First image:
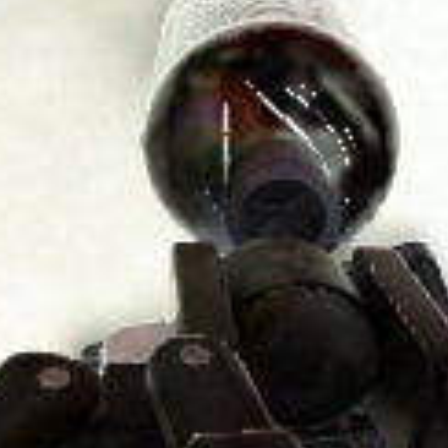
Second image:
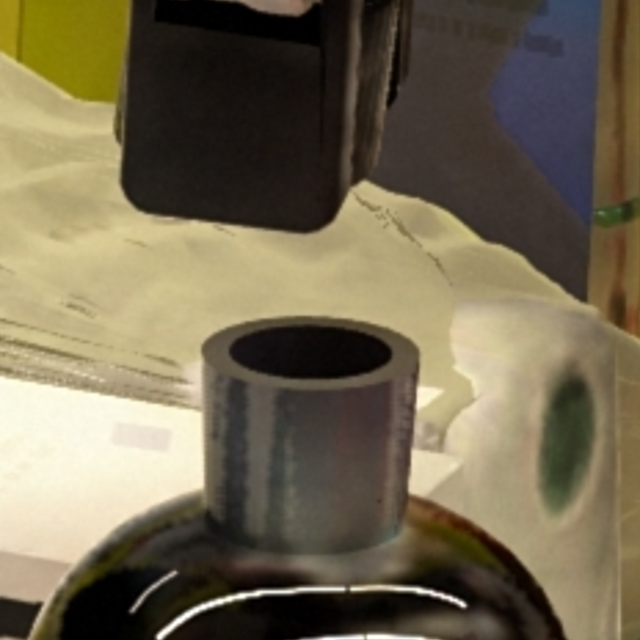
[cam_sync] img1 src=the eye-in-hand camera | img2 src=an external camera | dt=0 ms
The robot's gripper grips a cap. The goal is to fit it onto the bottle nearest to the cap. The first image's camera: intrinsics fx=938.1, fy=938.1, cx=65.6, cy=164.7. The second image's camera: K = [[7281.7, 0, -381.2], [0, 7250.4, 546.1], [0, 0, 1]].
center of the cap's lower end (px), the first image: [274, 306]
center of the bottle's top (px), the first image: [282, 218]
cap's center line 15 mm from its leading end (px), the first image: [291, 344]
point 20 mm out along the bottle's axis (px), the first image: [290, 267]
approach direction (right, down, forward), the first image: [0.14, -0.38, 0.92]
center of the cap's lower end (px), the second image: [245, 144]
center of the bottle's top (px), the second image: [310, 351]
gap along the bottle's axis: 20.6 mm
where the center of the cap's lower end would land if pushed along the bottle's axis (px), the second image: [239, 338]
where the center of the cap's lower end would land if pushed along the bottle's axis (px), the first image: [267, 252]

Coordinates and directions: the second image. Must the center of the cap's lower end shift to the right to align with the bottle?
yes

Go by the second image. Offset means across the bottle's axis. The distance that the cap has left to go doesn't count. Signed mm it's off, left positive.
7.1 mm

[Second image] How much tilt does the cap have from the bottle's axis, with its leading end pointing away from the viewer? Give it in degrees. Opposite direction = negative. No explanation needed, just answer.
7

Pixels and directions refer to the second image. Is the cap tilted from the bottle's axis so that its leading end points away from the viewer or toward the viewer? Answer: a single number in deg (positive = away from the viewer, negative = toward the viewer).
7

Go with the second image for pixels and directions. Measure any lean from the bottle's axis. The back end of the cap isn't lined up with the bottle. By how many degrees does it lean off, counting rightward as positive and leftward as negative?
+5°

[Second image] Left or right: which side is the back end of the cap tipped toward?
Right

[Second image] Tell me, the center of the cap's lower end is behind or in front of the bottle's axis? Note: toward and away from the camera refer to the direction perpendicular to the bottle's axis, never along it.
behind

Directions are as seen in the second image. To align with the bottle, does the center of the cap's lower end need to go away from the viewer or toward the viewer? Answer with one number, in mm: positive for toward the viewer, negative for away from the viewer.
3.6

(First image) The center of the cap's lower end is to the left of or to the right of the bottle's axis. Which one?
left

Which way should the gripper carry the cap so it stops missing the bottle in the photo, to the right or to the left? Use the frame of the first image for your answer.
It should carry it to the right.
